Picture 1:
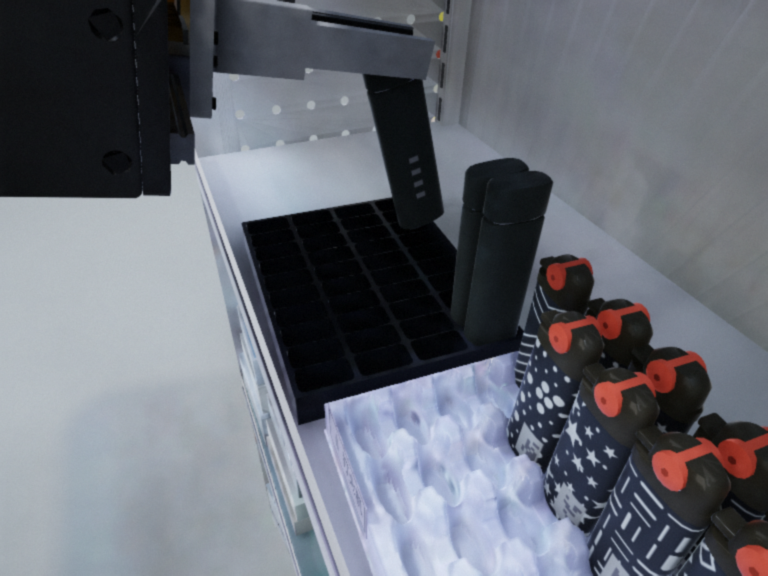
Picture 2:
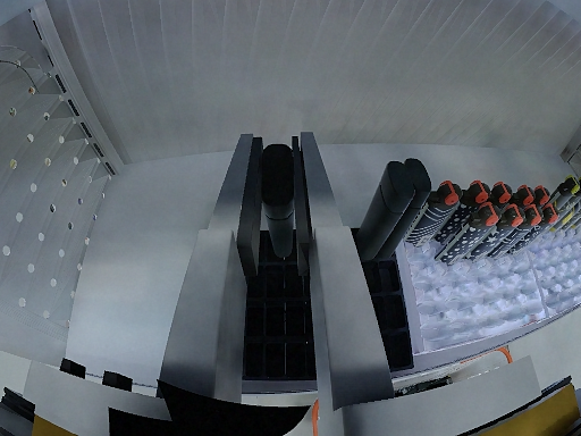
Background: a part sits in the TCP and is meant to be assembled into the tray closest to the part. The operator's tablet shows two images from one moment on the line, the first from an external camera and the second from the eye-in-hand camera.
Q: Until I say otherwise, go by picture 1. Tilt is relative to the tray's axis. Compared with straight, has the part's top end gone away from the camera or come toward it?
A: Toward

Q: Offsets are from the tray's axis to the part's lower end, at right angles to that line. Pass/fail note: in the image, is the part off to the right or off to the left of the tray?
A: Off to the left

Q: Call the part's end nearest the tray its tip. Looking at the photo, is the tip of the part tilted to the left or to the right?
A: To the right.

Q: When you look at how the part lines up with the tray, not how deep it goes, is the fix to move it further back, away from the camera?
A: Yes

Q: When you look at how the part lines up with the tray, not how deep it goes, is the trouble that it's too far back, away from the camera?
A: No

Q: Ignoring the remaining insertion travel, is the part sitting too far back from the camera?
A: No.
